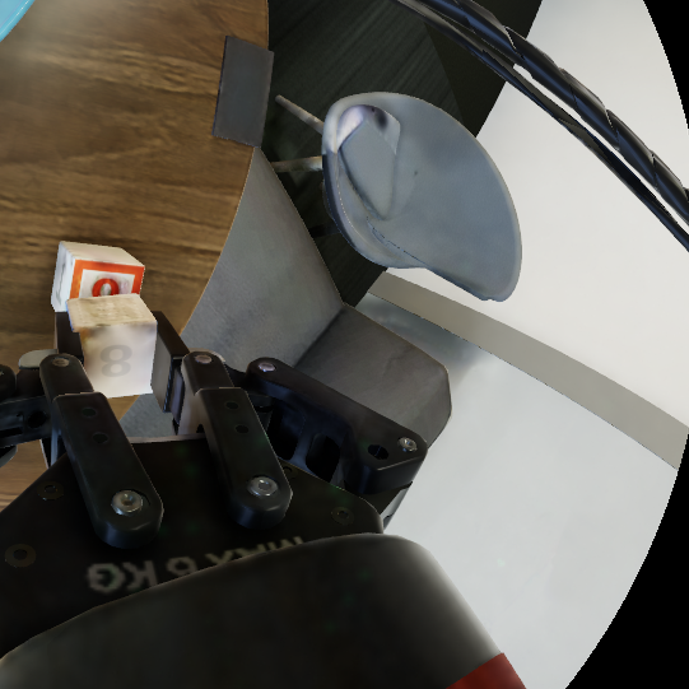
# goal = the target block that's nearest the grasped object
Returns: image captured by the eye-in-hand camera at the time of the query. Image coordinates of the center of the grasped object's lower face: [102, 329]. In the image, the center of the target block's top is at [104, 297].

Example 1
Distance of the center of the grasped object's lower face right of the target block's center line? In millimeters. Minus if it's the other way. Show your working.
Leading end at [102, 329], target block at [104, 297]
Gap along the axis ≈ 3.3 mm
Pushed straight on, it lands at [100, 326]
Its miss has a component of 2.9 px left
Scale that way ≈ 2.41 px/mm
Offset = 2.9 / 2.41 = 1.2 mm
Final answer: -1.2
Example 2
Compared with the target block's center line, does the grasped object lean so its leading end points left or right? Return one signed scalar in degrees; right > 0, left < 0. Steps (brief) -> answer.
Leading end at [102, 329]
20 mm back along its center line: [111, 352]
If it were straight, that would be at [117, 351]
The difference has a component of 5.8 px left
At about 2.68 px/mm, that's 5.8 / 2.68 = 2.2 mm
Its back end leans asin(2.2 / 20) = 6° that way, so its leading end points right
Final answer: 6
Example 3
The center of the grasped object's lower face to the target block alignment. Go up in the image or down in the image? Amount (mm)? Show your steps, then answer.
Leading end at [102, 329], target block at [104, 297]
Gap along the axis ≈ 3.3 mm
Pushed straight on, it lands at [100, 326]
Its miss has a component of 27.9 px down in the image
Scale that way ≈ 2.33 px/mm
Offset = 27.9 / 2.33 = 12.0 mm
Final answer: 12.0 mm up
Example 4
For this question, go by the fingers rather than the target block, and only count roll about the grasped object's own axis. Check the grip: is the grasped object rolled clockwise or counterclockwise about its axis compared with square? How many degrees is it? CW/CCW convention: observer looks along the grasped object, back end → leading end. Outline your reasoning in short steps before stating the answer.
Across its leading end, its midline runs from [66, 332] to [137, 325]
Square in the fingers, that would run from [66, 329] to [137, 328]
So it's rolled about 5° counterclockwise
Final answer: 5° counterclockwise
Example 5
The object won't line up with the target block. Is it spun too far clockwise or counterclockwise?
It's spun 12° too far counterclockwise.
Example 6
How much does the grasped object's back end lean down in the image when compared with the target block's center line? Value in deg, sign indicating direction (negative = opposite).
1
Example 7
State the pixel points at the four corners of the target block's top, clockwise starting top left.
[74, 257], [146, 265], [132, 334], [62, 330]
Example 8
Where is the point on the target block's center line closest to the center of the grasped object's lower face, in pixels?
[107, 300]
